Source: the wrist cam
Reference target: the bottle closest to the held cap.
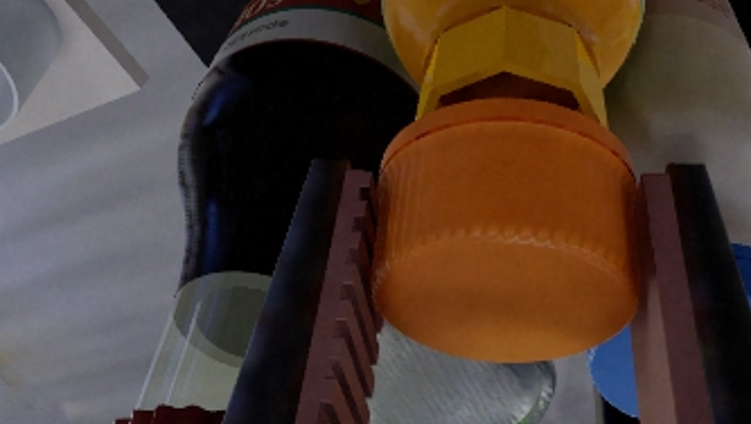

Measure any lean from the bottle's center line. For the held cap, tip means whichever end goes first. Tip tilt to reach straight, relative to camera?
10.5° away from the camera.

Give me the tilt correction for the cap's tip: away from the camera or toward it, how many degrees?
Away from the camera, 10.5°

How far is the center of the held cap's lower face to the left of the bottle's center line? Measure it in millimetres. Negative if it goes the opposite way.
0

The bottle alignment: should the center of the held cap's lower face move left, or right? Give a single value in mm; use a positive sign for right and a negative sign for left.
0

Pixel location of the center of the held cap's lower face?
(506, 184)

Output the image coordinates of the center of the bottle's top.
(509, 144)

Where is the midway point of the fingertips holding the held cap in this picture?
(505, 223)

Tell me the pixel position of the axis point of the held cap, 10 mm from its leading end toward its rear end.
(505, 252)

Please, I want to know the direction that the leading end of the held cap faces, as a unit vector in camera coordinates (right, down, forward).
[0.05, -0.74, 0.67]

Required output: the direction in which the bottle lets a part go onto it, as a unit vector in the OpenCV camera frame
[0.06, -0.61, 0.79]

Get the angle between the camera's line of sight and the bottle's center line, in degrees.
39.9

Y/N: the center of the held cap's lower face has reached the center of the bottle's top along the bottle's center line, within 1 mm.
No

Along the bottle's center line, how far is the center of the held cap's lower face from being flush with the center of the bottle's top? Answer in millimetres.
8 mm

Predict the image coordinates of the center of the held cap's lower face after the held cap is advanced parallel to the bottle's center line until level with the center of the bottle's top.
(507, 144)

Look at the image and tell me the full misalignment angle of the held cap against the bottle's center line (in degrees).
10.5
